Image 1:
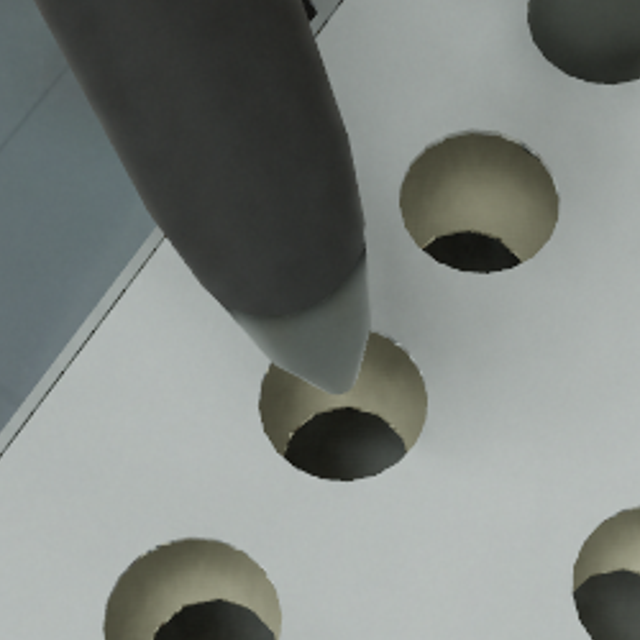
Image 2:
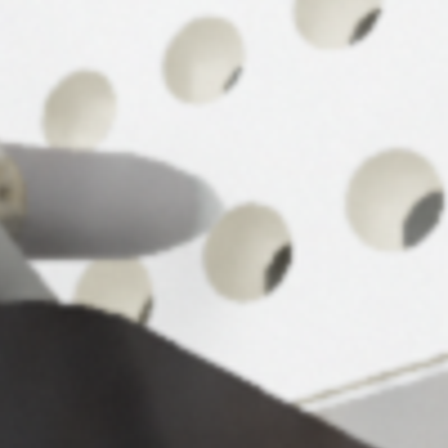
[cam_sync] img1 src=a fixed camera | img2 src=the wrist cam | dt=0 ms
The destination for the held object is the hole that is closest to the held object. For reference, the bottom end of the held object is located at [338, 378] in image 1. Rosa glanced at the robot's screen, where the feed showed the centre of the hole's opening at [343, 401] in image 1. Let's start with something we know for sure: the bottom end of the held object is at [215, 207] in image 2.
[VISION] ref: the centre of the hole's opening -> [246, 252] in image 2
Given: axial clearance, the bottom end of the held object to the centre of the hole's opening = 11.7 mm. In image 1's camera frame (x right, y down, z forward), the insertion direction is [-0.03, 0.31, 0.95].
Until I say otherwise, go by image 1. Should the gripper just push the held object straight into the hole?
No. Swing the held object's rear end 11° right and 9° closer to the camera, pivoting on its leading end. Move the held object 2.9 mm farther from the camera. Then guide it straight in.
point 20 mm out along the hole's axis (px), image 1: [339, 278]
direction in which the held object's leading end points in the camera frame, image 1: [0.17, 0.44, 0.88]
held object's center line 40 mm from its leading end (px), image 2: [32, 203]
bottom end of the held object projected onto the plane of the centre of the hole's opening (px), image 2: [263, 233]
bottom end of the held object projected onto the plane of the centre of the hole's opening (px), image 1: [340, 440]
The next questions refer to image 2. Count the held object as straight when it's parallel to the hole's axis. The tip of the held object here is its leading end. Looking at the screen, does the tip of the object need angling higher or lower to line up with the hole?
Lower
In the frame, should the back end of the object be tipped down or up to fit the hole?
up
